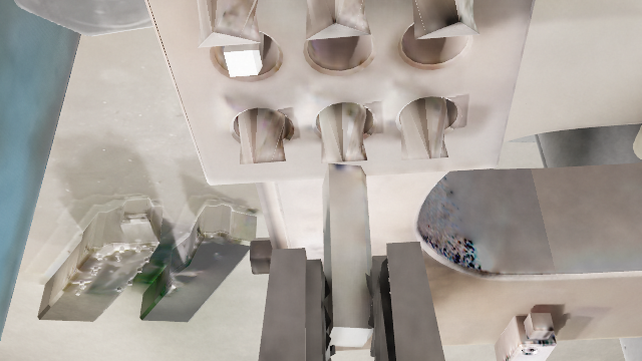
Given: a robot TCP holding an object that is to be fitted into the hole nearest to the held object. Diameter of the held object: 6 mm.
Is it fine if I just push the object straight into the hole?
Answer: Yes. It's lined up and straight, so slide it straight in.

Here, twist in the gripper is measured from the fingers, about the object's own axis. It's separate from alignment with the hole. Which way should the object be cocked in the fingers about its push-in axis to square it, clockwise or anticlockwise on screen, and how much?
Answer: anticlockwise, 14°

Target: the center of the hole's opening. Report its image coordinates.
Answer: (340,50)

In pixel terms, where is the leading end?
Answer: (344,176)

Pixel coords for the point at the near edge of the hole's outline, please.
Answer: (339,24)

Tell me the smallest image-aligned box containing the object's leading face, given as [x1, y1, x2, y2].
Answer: [322, 162, 367, 189]

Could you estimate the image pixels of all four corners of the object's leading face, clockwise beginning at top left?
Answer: (328,162), (367,166), (359,189), (322,186)

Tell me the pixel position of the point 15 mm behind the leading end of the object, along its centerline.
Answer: (348,260)

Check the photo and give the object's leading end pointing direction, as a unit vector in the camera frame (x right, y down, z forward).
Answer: [-0.02, -0.80, 0.59]

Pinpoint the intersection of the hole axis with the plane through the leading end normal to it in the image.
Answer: (346,176)

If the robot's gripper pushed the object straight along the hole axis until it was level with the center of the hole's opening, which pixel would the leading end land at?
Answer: (338,49)

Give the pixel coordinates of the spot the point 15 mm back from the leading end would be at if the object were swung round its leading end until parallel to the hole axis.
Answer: (348,261)
